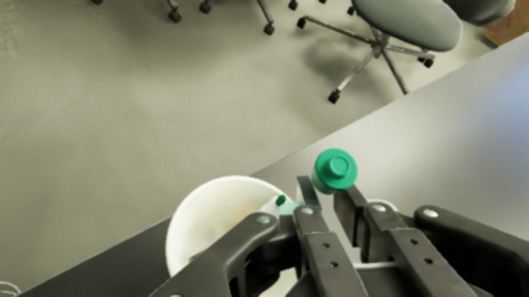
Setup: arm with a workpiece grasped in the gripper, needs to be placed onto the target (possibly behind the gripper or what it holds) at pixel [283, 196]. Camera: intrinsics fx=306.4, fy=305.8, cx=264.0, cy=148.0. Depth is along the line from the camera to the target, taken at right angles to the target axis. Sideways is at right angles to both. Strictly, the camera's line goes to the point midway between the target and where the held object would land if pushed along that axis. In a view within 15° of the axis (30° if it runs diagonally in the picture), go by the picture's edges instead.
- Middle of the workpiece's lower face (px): (326, 178)
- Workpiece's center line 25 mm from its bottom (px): (337, 165)
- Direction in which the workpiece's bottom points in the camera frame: [0.00, 0.32, 0.95]
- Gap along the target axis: 28.6 mm
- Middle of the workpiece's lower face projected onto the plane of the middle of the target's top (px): (306, 202)
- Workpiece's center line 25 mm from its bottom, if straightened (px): (350, 151)

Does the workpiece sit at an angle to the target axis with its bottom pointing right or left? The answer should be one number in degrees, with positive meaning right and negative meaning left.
2

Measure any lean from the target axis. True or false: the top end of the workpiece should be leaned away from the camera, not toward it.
True
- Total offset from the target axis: 13.9 mm
